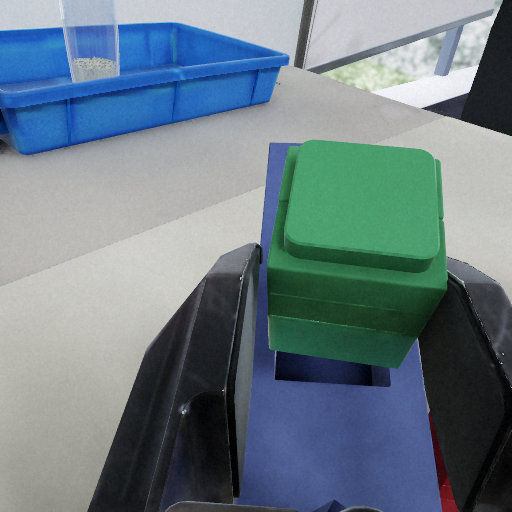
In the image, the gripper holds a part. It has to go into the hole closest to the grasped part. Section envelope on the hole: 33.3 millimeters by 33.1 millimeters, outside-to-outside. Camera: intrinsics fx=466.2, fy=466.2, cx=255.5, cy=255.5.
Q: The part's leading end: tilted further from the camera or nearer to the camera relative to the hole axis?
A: further
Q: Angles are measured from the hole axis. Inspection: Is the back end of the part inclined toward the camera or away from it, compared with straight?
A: The back end is inclined 4° toward the camera.
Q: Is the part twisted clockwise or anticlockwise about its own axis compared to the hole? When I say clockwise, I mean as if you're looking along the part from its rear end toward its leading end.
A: clockwise
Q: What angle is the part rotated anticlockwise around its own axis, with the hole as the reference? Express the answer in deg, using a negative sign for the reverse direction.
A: -5
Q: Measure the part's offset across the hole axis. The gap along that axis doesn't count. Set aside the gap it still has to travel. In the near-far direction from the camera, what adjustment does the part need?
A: Move it farther from the camera.
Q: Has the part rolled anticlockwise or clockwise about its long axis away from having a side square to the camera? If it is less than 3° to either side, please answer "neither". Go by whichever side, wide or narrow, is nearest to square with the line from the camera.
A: anticlockwise
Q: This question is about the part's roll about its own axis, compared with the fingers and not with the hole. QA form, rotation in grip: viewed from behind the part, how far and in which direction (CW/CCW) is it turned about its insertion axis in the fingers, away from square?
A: 6° CW
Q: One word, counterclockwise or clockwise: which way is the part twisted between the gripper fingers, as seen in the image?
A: clockwise
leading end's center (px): (337, 302)
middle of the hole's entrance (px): (330, 331)
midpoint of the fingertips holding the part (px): (344, 251)
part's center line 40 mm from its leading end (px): (360, 203)
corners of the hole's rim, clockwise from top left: (278, 283), (381, 288), (391, 387), (273, 379)
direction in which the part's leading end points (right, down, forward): [0.04, 0.55, 0.83]
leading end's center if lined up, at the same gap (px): (339, 291)
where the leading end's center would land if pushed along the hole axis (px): (329, 342)
